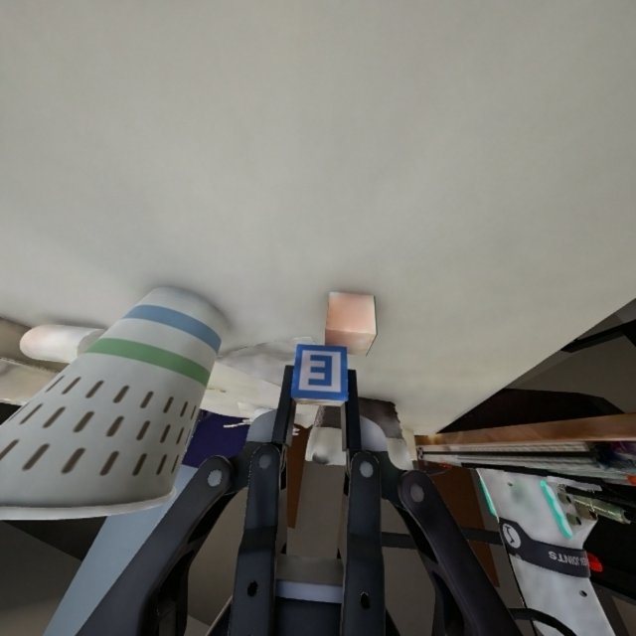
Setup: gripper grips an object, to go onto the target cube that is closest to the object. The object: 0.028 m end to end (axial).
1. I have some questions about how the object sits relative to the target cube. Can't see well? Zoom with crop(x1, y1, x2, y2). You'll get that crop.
crop(230, 300, 380, 450)
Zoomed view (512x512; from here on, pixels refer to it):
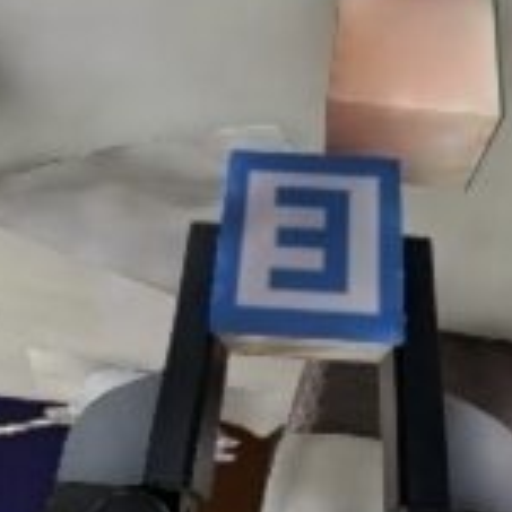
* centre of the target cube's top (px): (403, 150)
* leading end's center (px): (314, 181)
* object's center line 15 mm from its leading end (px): (309, 265)
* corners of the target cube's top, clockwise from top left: (325, 98), (507, 117), (469, 193), (320, 176)
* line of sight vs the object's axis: 70.3 degrees
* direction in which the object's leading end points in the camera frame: [0.06, -0.86, 0.50]
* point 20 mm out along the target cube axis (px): (400, 262)
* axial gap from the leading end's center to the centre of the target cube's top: 4.3 mm
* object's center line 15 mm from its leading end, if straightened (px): (304, 262)
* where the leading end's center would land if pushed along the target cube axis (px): (316, 160)
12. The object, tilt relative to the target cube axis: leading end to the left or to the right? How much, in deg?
left, 3.4 degrees
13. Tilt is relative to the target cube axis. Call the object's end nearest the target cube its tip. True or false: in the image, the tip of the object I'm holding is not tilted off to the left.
False
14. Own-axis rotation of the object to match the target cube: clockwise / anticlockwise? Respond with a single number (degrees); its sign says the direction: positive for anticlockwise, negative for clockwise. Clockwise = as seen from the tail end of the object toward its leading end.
0.0
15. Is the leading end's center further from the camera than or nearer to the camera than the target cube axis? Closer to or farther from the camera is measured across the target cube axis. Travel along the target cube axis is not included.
further
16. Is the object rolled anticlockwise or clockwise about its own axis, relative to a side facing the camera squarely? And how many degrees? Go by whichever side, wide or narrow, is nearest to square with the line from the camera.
anticlockwise, 0.4 degrees
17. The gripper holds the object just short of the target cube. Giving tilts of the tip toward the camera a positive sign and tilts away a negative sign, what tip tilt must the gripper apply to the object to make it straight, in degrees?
-5.6°
